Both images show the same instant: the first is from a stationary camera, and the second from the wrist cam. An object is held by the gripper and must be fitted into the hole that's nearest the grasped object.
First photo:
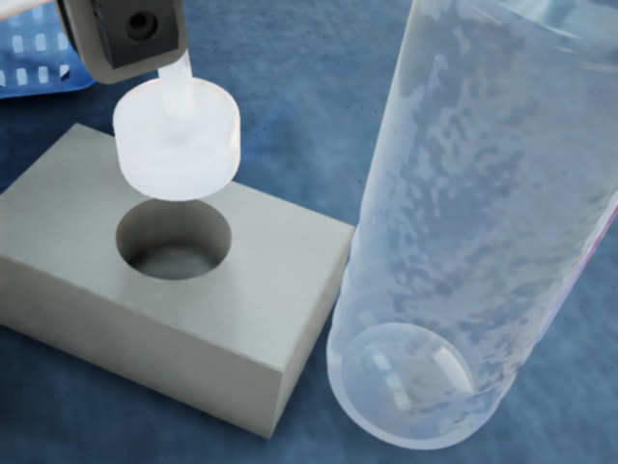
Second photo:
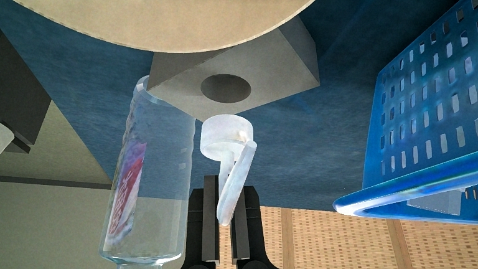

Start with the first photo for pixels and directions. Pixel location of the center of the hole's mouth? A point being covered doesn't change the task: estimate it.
(174, 235)
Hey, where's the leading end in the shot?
(181, 162)
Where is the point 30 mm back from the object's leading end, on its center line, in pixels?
(171, 66)
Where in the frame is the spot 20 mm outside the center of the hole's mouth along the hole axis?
(174, 184)
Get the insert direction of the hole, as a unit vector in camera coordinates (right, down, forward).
[-0.13, 0.68, 0.72]
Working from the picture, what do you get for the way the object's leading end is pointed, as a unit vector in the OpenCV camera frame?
[-0.05, 0.68, 0.73]
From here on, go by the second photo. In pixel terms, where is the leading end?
(227, 126)
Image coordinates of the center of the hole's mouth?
(225, 89)
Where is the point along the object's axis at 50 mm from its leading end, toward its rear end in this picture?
(225, 210)
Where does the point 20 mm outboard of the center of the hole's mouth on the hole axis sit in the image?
(224, 117)
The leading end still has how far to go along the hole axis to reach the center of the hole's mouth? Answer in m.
0.0248 m
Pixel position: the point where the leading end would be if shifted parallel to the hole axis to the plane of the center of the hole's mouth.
(229, 92)
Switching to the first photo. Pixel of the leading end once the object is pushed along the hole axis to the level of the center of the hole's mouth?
(180, 227)
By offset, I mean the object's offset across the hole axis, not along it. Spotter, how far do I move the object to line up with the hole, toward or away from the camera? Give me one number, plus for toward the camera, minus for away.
+3.1 mm
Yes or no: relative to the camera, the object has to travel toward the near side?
Yes
